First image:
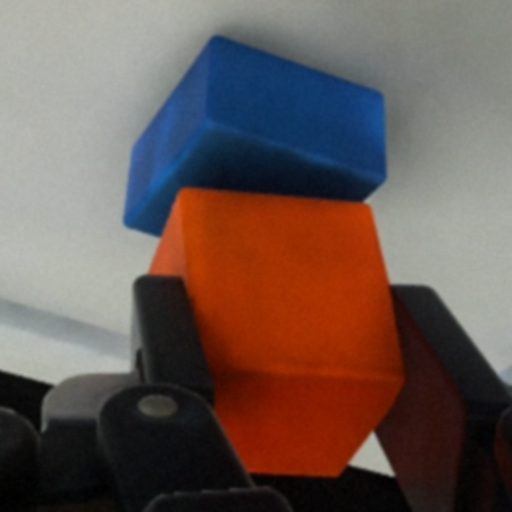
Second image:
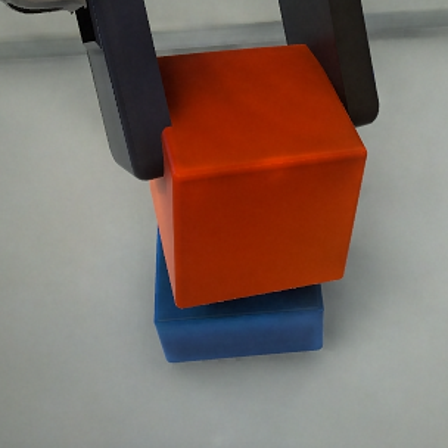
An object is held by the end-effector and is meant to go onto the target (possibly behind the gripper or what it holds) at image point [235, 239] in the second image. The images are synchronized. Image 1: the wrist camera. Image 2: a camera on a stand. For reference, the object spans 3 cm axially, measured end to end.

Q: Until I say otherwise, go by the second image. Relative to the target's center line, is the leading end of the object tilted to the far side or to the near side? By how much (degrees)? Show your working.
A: If it were straight, the object would be seen about 35° from end-on
It's seen about 43° from end-on
Its rear end leans 43 - 35 = 8° to the far side, so its leading end points to the near side
So: 8° to the near side
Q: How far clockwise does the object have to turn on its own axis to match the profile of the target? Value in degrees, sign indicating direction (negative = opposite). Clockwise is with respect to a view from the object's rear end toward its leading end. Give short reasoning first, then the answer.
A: Across its leading end, its midline runs from x=161, y=245 to x=319, y=220
Matched to the target, that would run from x=160, y=233 to x=322, y=231
So it's rolled about 11° counterclockwise
So: 11
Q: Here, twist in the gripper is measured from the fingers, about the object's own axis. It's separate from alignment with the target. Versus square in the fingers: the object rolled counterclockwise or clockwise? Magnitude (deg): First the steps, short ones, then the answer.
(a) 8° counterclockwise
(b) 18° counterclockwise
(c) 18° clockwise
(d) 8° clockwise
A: Across its leading end, its midline runs from x=161, y=245 to x=319, y=220
Square in the fingers, that would run from x=164, y=253 to x=315, y=213
So it's rolled about 8° clockwise
So: d
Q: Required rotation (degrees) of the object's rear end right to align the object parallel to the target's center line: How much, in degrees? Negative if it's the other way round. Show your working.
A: Leading end at x=242, y=232
30 mm back along its center line: x=250, y=99
If it were straight, that would be at x=229, y=117
The difference has a component of 23.0 px right
At about 6.58 px/mm, that's 23.0 / 6.58 = 3.5 mm
Its rear end leans asin(3.5 / 30) = 7° that way, so its leading end points left
So: -7
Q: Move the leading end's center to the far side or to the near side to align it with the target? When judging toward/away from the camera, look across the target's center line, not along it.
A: far side
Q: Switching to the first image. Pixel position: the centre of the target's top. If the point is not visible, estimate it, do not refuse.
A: x=248, y=207
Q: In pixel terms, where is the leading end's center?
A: x=248, y=251
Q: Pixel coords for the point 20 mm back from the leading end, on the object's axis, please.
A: x=265, y=364
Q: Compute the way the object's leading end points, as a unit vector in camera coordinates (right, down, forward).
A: [-0.01, -0.76, 0.65]
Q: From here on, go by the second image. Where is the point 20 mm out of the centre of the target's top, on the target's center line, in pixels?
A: x=227, y=171
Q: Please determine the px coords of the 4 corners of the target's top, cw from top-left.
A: x=157, y=177, x=306, y=166, x=324, y=309, x=152, y=325
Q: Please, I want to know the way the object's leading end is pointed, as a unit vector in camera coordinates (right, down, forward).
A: [-0.11, 0.75, 0.65]
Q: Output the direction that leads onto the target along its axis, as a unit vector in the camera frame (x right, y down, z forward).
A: [-0.01, 0.66, 0.76]
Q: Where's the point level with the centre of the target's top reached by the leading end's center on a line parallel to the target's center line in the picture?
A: x=244, y=251
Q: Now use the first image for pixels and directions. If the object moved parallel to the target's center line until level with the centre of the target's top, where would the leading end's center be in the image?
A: x=249, y=218
